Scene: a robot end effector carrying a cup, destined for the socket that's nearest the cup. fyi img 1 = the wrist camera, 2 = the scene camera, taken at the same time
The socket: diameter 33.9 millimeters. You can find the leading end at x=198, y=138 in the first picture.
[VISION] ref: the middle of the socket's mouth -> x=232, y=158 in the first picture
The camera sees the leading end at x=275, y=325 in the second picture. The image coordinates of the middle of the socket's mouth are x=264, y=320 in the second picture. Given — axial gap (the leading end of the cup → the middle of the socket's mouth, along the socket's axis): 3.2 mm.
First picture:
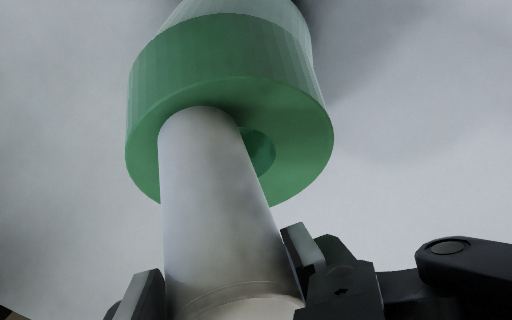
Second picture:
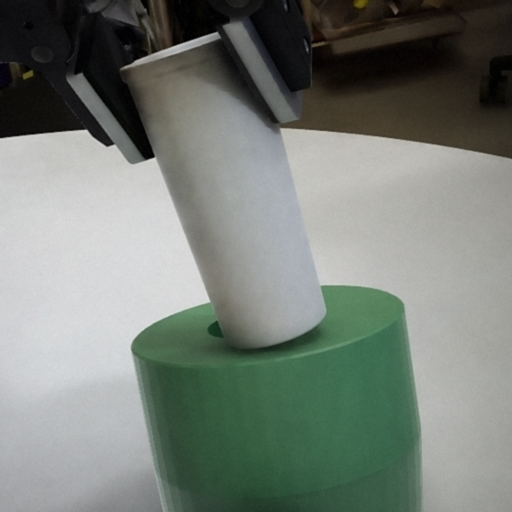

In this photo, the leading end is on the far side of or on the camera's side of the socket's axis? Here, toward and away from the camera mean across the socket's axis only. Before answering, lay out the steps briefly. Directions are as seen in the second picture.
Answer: The second picture: leading end at x=275, y=325, socket at x=264, y=320
The first picture: leading end at x=198, y=138, socket at x=232, y=158
Let g be the gap along the axis, d the offset away from the second picture's camera, and s the offset to the right in the second picture
s ≈ 2.8 mm
In the second picture it looks -1.8 mm out along the axis: 0.97 g + 0.25 d = -1.8
In the first picture it looks -10.7 mm across the axis (right is positive): 0.41 d - 0.91 s = -10.7
Solving: g = 3.3 mm, d = -19.9 mm
So: camera's side

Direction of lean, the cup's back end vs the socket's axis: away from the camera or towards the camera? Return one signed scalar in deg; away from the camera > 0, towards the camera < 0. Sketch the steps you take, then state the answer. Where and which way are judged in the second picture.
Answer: If it were straight, the cup would be seen about 75° from end-on
It's seen about 70° from end-on
Its back end leans 75 - 70 = 5° towards the camera, so its leading end points away from the camera
So: -5
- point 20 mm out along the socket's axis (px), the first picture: x=238, y=200
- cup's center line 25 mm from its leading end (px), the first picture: x=209, y=187
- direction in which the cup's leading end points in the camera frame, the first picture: [-0.22, -0.64, 0.74]
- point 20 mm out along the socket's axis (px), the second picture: x=253, y=254
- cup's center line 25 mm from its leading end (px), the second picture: x=248, y=240
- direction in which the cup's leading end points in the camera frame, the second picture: [0.32, 0.92, 0.25]
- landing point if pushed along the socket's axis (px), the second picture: x=277, y=337
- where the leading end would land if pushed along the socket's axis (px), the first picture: x=198, y=132
